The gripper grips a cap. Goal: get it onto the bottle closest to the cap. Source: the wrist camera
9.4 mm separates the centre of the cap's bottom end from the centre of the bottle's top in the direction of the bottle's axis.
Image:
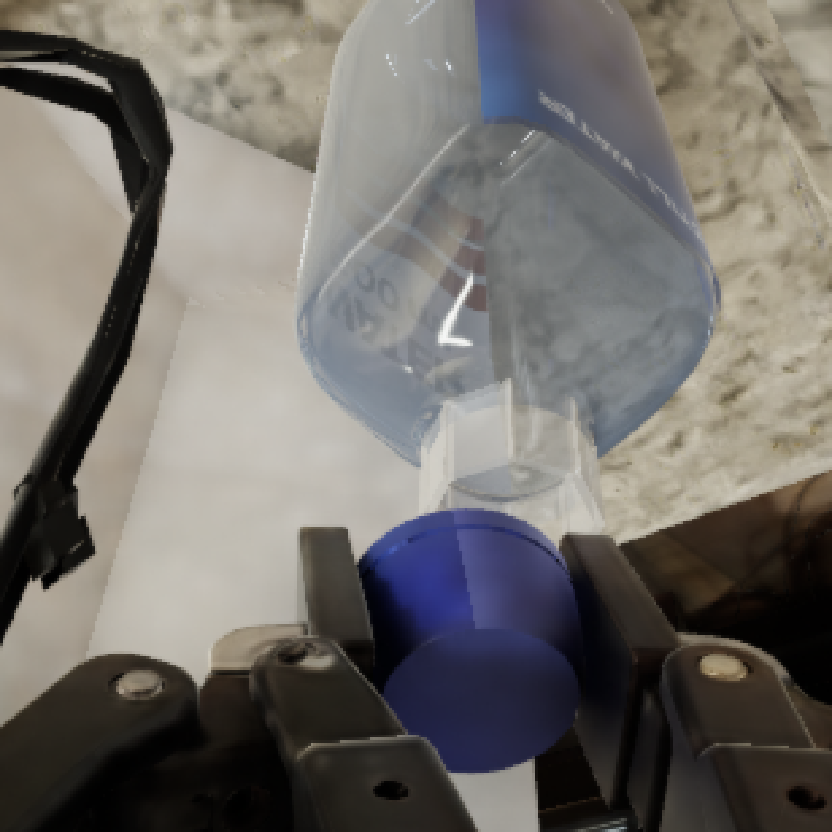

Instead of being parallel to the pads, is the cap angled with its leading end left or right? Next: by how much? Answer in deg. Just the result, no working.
0.2° left
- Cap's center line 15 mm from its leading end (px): [471, 668]
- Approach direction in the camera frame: [0.12, -0.66, 0.74]
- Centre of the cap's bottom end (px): [456, 595]
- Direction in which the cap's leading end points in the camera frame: [0.00, -0.55, 0.84]
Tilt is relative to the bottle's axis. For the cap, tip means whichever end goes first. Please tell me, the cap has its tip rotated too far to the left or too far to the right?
Too far to the left.
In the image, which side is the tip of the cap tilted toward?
Left
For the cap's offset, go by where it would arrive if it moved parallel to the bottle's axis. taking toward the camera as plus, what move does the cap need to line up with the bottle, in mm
+4.9 mm
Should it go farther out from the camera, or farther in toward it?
Farther in toward the camera, 4.9 mm.
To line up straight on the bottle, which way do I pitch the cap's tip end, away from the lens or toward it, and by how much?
Toward the lens, 7.9°
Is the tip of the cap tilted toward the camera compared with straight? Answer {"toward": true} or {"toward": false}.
{"toward": false}
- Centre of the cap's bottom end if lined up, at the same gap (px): [513, 571]
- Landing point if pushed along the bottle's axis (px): [456, 548]
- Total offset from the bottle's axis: 9.3 mm
